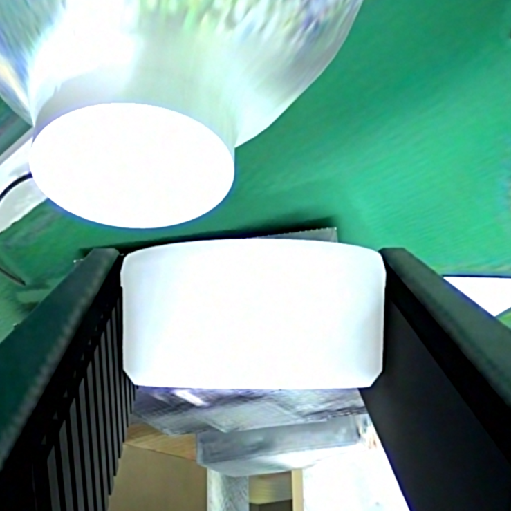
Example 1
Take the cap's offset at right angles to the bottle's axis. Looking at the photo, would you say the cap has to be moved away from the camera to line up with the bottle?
Yes
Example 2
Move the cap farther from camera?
Yes
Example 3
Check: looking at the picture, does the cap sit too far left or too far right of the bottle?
Too far right
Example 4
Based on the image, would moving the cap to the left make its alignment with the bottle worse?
No
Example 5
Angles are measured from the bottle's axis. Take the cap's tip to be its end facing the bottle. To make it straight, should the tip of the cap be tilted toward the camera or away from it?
The tip should be tilted 21° away from the camera.
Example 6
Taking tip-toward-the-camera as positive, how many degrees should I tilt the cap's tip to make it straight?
-21 degrees
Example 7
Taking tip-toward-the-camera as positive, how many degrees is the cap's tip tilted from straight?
21 degrees
